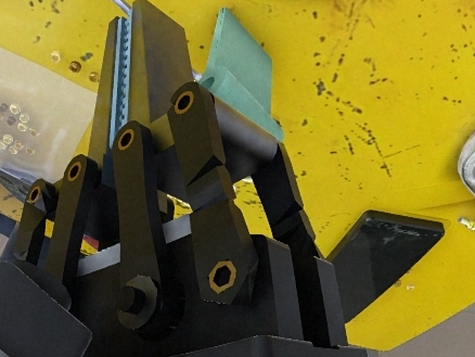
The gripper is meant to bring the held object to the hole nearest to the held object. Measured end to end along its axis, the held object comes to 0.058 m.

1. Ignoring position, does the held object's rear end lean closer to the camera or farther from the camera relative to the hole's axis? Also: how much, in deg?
7° farther
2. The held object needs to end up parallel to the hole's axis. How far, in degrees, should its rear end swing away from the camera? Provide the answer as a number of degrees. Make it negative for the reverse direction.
-7
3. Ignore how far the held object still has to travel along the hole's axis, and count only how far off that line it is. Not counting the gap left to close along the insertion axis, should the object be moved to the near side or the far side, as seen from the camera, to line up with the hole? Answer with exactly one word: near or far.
near
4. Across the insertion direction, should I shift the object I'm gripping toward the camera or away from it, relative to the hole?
I should shift it toward the camera.
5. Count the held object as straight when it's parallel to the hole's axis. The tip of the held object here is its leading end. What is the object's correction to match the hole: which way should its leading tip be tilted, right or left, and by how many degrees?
Left, 2 degrees
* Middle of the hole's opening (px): [205, 85]
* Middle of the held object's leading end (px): [200, 79]
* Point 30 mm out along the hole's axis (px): [154, 32]
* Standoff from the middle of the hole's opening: 2.8 mm
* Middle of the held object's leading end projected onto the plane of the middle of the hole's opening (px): [204, 83]
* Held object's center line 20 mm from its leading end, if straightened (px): [166, 44]
